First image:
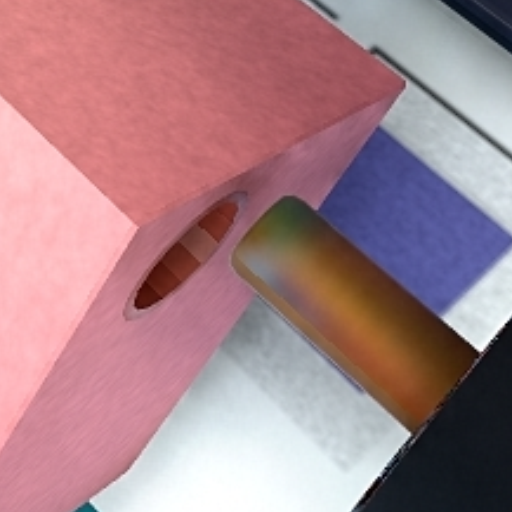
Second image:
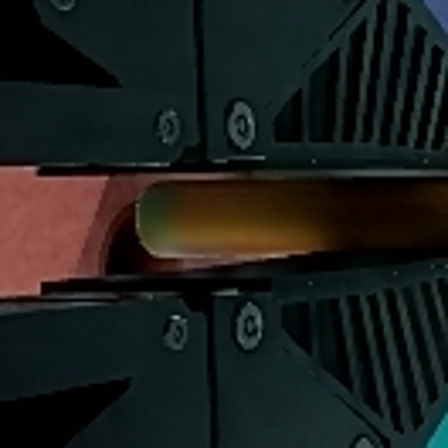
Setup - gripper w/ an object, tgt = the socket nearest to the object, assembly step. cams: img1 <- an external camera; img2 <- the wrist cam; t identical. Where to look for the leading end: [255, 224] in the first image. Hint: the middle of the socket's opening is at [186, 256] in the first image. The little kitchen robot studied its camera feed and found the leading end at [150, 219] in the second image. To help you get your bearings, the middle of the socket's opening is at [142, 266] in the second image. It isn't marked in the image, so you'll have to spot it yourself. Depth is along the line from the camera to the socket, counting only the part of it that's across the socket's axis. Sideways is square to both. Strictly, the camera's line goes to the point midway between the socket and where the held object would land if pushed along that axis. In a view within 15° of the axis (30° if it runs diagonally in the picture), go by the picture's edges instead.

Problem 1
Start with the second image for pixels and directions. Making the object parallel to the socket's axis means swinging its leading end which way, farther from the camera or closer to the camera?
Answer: Farther
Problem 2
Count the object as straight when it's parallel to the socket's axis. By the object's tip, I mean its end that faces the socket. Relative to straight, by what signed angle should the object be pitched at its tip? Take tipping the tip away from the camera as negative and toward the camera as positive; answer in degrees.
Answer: -6.3°
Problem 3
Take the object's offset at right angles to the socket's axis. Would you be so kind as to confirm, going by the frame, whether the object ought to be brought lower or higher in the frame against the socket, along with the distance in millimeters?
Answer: Lower, 7.0 mm
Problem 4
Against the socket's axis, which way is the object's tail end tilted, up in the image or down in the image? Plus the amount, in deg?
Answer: Up, 4.3 degrees
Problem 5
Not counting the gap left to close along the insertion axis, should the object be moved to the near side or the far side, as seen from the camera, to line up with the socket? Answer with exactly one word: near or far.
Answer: far
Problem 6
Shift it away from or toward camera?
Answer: Away
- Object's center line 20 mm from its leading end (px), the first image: [402, 355]
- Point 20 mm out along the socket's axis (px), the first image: [326, 388]
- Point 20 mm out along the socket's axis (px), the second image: [274, 273]
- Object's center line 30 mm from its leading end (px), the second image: [362, 214]
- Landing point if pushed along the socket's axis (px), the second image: [130, 218]
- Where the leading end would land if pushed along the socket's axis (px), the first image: [235, 206]
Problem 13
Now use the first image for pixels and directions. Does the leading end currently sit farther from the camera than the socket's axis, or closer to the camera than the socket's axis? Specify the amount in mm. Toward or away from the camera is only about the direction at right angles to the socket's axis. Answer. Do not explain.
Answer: Farther, 0.4 mm
